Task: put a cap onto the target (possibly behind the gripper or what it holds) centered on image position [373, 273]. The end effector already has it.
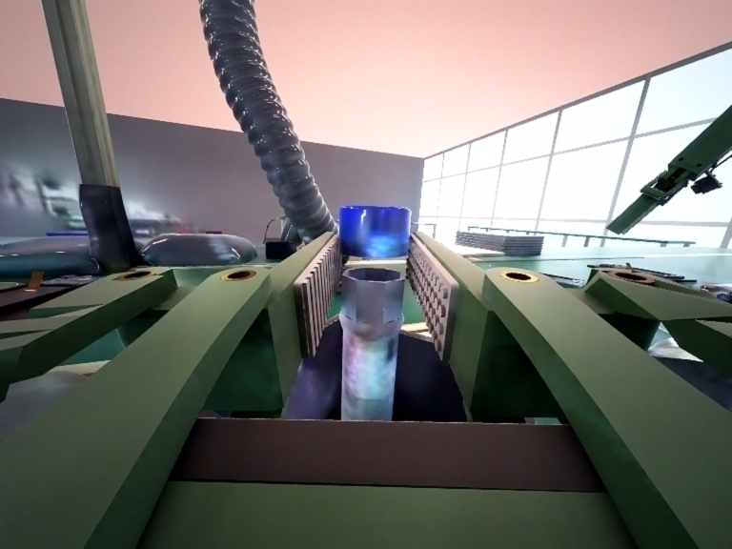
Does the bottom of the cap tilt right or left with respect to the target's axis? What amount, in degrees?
0.8 deg right
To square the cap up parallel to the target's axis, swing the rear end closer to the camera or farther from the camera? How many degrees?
1.2 deg farther
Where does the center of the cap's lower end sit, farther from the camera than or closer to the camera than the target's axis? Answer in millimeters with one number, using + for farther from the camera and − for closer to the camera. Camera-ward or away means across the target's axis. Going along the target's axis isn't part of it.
+15.2
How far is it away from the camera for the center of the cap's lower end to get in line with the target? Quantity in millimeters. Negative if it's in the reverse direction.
-15.2
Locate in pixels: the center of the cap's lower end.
(373, 251)
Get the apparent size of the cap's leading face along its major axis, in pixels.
69
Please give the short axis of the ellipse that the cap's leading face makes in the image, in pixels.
11
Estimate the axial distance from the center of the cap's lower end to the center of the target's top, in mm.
7.8
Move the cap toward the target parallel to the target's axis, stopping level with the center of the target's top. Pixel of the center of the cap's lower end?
(372, 266)
